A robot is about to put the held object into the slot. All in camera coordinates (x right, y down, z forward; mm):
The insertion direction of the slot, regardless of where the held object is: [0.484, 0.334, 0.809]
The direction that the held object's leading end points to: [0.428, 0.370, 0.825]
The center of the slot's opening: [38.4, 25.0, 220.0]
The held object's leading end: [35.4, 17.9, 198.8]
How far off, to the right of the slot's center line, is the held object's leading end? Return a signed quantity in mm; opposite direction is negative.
8
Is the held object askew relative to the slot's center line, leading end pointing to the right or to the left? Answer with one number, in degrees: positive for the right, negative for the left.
-4
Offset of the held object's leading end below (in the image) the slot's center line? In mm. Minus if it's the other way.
2
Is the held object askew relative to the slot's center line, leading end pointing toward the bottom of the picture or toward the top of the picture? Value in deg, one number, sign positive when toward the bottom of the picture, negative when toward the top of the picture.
2
